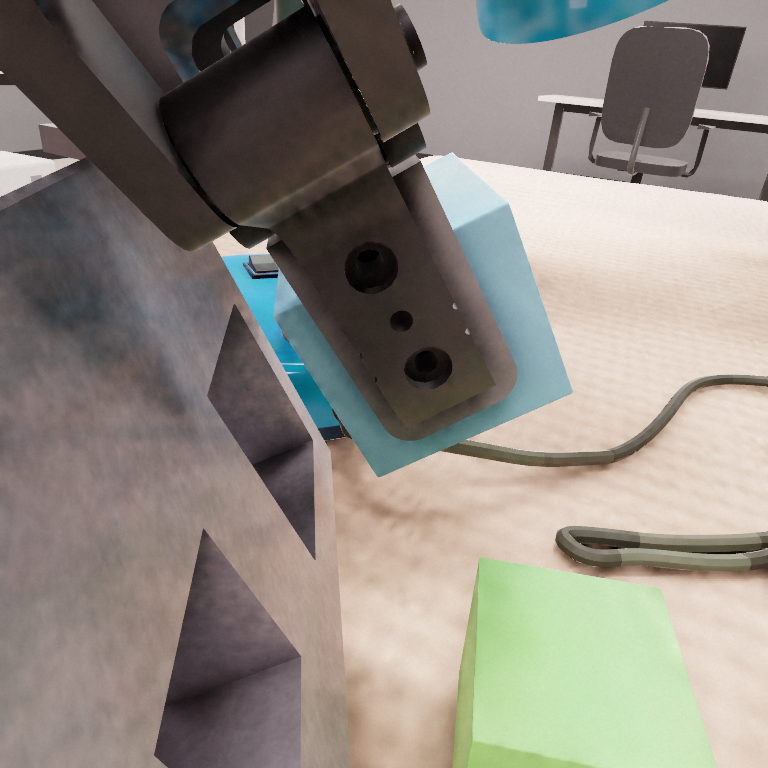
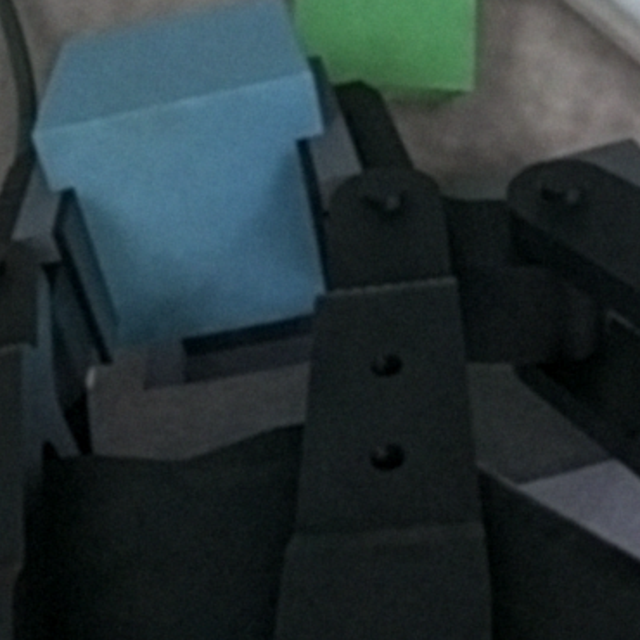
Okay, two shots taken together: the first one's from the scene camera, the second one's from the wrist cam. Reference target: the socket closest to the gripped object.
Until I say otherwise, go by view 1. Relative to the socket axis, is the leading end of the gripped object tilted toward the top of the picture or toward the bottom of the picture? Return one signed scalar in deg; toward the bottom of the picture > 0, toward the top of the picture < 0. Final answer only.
+2.8
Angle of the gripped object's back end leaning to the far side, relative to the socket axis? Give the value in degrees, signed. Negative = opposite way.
-3.1
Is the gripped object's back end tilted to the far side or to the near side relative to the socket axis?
near side
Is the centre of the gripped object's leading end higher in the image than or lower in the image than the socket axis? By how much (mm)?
higher, 8 mm
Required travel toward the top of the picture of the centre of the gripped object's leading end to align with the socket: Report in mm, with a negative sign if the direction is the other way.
-8
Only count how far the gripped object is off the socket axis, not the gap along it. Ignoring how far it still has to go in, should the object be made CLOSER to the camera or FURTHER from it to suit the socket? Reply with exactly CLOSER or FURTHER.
FURTHER
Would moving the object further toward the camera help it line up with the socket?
No
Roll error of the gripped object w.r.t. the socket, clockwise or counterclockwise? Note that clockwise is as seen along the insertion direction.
counterclockwise
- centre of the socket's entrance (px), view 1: [272, 423]
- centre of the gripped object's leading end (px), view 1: [326, 352]
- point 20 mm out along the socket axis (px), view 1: [371, 382]
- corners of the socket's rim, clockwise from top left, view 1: [234, 302], [313, 440], [315, 562], [206, 396]
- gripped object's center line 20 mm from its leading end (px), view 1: [428, 303]
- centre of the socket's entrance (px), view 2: [257, 306]
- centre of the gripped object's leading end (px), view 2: [224, 261]
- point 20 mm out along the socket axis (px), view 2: [231, 206]
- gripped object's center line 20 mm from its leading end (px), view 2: [197, 151]
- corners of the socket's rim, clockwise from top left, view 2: [159, 271], [352, 232], [379, 348], [142, 391]
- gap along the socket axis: 15 mm
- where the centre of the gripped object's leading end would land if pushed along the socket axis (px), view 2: [244, 336]
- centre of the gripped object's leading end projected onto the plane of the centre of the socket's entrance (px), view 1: [252, 383]
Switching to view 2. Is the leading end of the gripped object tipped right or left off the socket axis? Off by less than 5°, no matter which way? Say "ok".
ok
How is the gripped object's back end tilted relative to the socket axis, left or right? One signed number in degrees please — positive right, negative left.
+1.1
